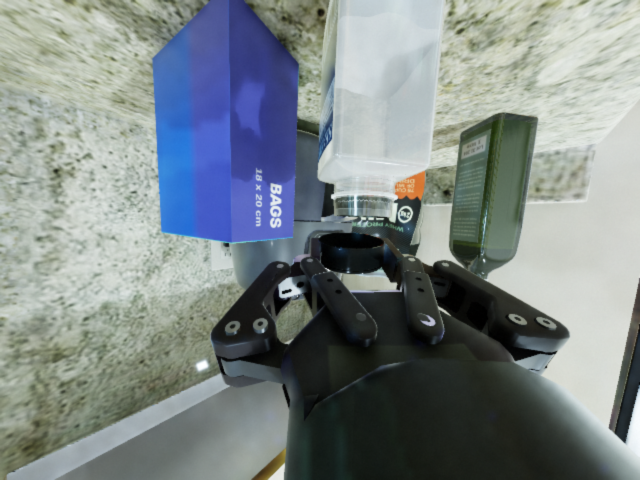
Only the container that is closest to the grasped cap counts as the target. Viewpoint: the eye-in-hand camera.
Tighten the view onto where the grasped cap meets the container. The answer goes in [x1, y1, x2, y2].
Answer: [260, 140, 430, 310]
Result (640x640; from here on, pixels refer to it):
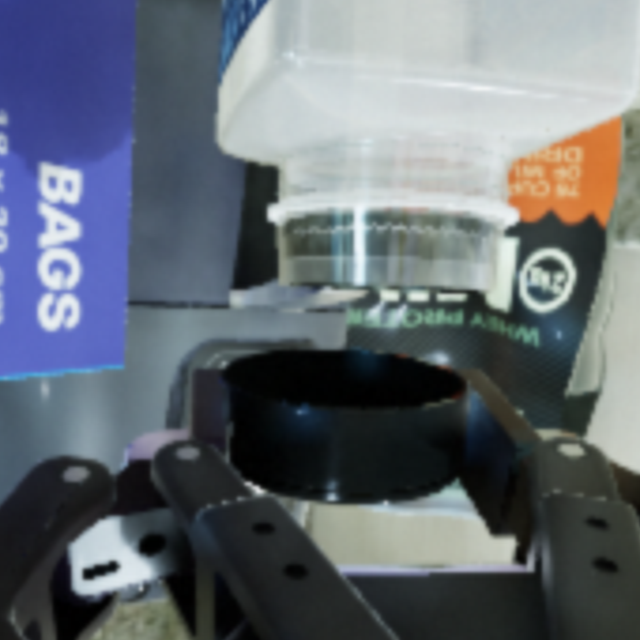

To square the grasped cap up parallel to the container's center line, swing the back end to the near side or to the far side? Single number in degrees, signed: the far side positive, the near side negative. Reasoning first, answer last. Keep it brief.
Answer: If it were straight, the grasped cap would be seen about 95° from end-on
It's seen about 105° from end-on
Its back end leans 105 - 95 = 10° to the far side, so its leading end points to the near side
Answer: -10

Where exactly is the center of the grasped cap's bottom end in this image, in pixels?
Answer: (341, 374)

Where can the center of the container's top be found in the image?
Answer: (383, 288)

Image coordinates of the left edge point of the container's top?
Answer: (278, 284)

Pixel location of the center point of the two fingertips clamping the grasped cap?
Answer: (331, 401)

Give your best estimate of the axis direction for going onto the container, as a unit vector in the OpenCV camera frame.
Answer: [0.04, -0.99, -0.10]

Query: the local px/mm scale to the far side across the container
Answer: 0.2

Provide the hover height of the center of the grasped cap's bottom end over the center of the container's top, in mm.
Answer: 19.6 mm

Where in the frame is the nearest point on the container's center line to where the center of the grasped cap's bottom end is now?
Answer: (378, 372)

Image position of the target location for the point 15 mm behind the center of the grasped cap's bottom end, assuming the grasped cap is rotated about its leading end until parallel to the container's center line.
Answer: (337, 441)

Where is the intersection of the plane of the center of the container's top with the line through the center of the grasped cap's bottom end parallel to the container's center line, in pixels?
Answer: (346, 285)
